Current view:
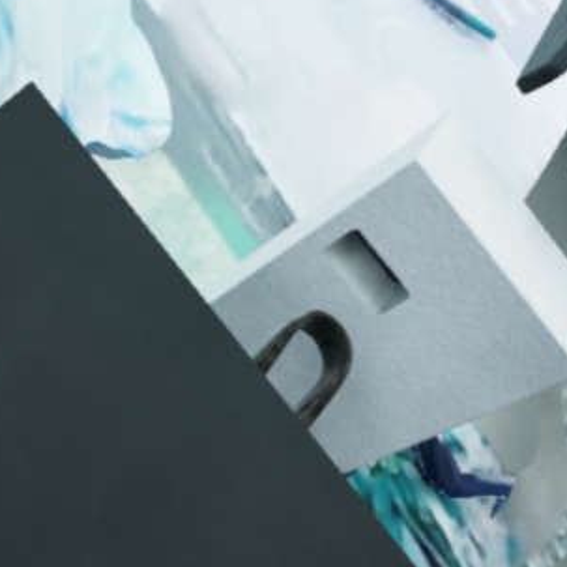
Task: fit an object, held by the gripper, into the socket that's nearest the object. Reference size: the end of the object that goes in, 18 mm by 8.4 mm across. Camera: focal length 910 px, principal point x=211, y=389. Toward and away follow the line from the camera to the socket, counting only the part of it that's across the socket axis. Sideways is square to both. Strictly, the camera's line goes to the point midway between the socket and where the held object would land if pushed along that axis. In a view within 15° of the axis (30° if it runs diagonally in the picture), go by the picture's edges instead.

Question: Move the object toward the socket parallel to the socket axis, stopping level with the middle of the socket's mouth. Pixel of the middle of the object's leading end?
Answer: x=367, y=276
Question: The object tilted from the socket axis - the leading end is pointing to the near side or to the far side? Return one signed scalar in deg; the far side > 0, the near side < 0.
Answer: -5
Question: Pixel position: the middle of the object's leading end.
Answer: x=330, y=331
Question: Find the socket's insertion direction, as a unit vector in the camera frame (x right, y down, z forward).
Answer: [0.45, -0.57, 0.68]
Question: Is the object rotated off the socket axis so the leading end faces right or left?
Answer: right
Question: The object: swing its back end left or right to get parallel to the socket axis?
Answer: right
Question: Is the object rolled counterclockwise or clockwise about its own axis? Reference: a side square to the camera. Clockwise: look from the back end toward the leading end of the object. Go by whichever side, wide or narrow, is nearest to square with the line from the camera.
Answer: clockwise
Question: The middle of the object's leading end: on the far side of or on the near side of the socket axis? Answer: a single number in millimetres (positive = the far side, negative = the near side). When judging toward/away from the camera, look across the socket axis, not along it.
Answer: 0.6
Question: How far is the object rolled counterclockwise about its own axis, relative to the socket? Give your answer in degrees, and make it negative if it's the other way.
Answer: -2
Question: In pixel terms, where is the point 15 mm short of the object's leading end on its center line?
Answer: x=296, y=369
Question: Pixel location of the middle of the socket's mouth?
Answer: x=366, y=273
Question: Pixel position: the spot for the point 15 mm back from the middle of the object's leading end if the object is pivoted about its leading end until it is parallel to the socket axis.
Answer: x=304, y=369
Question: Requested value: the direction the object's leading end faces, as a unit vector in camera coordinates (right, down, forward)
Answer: [0.54, -0.57, 0.62]
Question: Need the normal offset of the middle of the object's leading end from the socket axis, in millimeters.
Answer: 0.8
